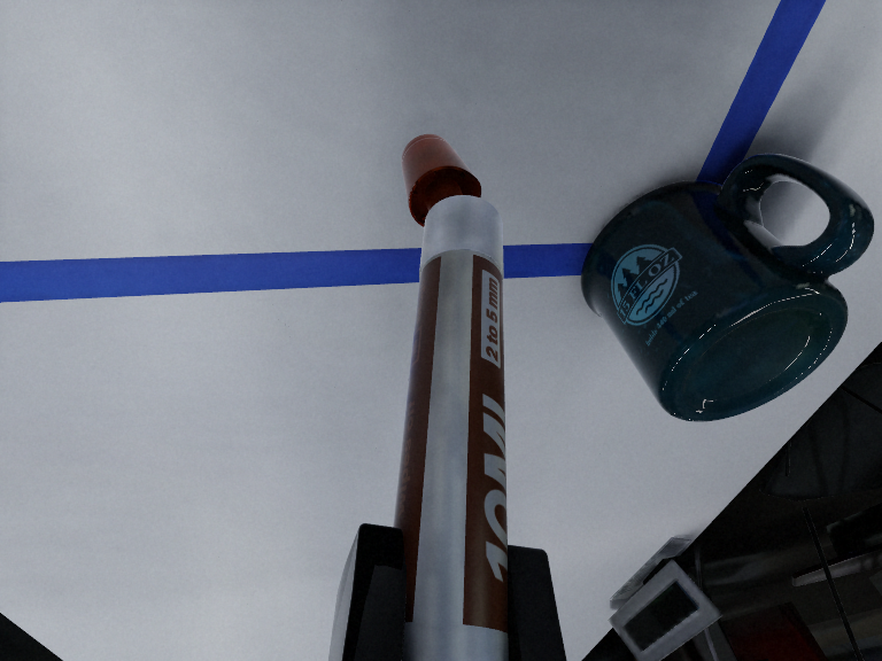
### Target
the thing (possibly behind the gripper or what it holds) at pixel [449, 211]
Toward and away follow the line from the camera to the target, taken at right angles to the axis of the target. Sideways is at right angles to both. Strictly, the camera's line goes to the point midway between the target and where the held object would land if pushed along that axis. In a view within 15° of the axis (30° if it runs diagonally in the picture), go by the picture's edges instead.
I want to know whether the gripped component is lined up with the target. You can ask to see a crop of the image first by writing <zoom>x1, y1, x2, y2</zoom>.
<zoom>410, 170, 590, 350</zoom>
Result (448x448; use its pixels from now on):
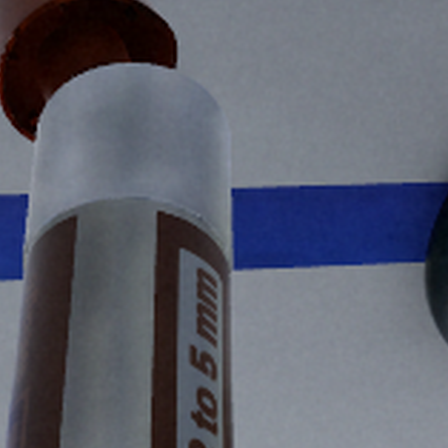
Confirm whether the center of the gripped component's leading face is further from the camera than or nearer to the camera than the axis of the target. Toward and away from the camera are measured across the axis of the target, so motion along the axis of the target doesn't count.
Nearer
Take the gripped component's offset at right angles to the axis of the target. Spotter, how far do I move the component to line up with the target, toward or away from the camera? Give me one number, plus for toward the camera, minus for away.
-1.4 mm
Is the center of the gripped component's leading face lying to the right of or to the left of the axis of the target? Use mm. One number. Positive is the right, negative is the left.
+1.8
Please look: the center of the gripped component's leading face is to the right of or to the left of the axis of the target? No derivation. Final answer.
Right
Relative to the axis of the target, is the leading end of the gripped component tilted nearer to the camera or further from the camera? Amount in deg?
Nearer, 3°
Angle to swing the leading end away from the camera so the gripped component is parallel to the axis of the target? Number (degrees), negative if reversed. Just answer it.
+3
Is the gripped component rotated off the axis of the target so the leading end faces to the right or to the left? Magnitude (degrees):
Right, 18°
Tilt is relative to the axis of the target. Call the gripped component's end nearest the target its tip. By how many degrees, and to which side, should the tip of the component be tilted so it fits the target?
18° to the left
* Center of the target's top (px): (97,103)
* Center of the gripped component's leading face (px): (133,138)
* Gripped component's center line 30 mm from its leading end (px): (121,400)
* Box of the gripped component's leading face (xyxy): [37, 60, 230, 207]
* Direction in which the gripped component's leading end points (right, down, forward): [0.06, -0.80, 0.59]
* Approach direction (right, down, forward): [-0.21, -0.68, 0.70]
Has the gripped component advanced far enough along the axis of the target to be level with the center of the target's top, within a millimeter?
No
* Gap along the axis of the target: 9.6 mm
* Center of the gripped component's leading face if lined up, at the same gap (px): (120,157)
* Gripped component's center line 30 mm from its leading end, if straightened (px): (228,352)
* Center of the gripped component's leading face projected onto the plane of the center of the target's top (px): (109,85)
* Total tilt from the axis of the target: 18°
